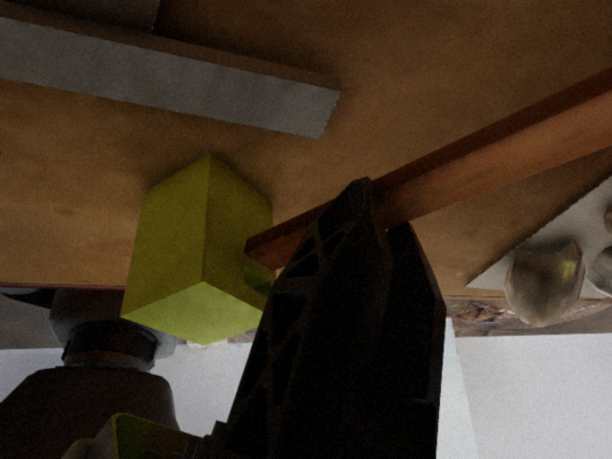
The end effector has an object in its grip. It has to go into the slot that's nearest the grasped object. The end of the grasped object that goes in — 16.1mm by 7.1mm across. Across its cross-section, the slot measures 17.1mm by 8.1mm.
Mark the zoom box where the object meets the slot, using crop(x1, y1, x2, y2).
crop(210, 190, 350, 330)
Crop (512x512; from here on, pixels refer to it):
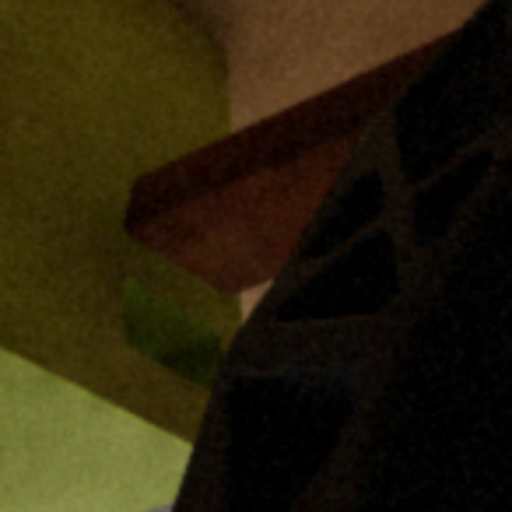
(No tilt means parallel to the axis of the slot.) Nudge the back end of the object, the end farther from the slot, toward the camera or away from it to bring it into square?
Away from it
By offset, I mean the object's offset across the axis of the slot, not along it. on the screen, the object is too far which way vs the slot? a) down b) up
b
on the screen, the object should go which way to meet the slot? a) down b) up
a
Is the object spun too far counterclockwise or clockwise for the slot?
Clockwise
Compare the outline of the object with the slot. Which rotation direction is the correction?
Counterclockwise
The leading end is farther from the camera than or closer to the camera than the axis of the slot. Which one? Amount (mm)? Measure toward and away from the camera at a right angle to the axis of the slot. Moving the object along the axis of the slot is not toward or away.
farther, 1.2 mm
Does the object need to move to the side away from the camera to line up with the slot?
No
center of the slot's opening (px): [174, 338]
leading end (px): [184, 237]
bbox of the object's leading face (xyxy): [120, 174, 243, 298]
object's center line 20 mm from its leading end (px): [319, 181]
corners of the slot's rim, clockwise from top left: [124, 274], [220, 333], [223, 399], [123, 343]
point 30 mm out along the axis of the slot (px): [417, 242]
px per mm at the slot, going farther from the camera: 5.0
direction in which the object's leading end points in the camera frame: [-0.73, 0.32, 0.60]
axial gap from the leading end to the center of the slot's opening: 5.0 mm
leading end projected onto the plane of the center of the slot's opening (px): [147, 253]
